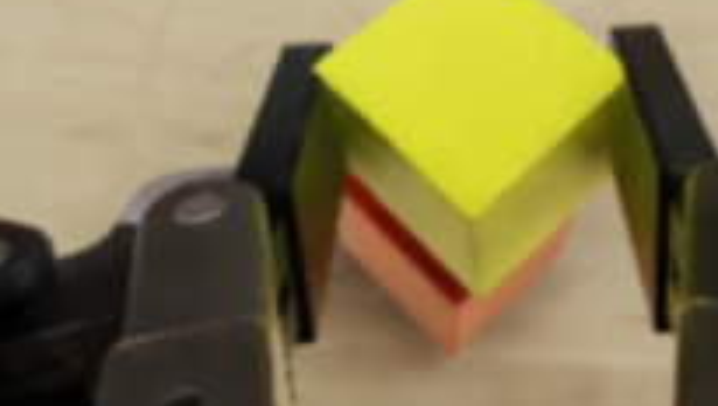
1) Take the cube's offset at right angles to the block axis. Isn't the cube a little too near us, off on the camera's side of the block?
Yes
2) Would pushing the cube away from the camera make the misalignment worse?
No
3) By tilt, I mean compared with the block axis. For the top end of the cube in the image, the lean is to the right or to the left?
left
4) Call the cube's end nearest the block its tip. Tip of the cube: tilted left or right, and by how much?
Right by 5°
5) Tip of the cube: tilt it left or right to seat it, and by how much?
Left by 5°
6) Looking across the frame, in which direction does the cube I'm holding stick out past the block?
To the right.
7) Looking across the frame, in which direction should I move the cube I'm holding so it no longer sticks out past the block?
To the left.
